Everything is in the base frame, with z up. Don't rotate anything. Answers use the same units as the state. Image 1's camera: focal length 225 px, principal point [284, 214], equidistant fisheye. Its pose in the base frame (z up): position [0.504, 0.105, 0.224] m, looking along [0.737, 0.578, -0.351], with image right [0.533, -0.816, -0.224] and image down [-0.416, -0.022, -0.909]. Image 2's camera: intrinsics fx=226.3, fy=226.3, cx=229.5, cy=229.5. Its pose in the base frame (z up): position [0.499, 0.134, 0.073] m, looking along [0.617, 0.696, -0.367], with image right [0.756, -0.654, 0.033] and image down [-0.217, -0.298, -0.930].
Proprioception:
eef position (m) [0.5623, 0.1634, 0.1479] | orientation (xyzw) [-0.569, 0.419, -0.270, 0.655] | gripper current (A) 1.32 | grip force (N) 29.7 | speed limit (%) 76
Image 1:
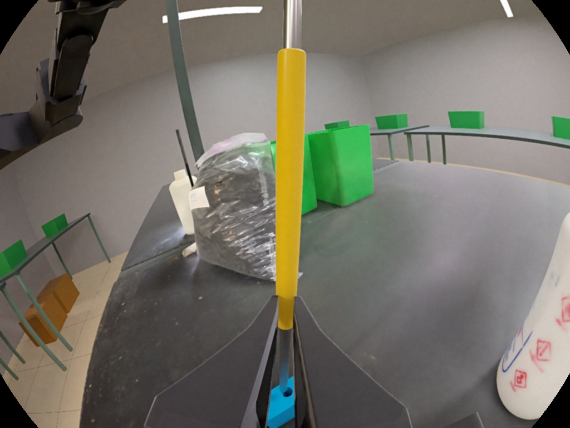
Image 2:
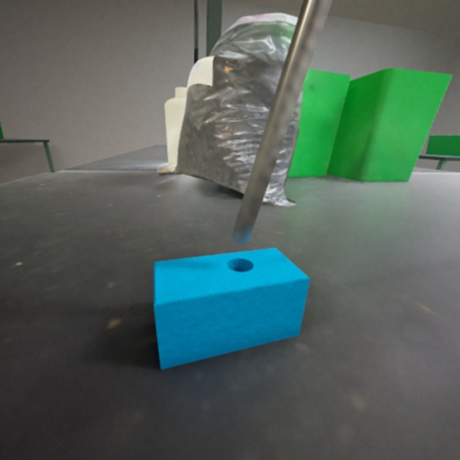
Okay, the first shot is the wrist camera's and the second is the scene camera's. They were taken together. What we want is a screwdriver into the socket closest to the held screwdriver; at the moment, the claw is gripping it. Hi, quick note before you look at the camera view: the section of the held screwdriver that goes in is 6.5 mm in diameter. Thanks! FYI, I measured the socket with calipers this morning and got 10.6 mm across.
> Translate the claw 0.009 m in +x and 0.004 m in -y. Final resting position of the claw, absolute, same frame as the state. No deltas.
[0.5713, 0.1594, 0.1479]
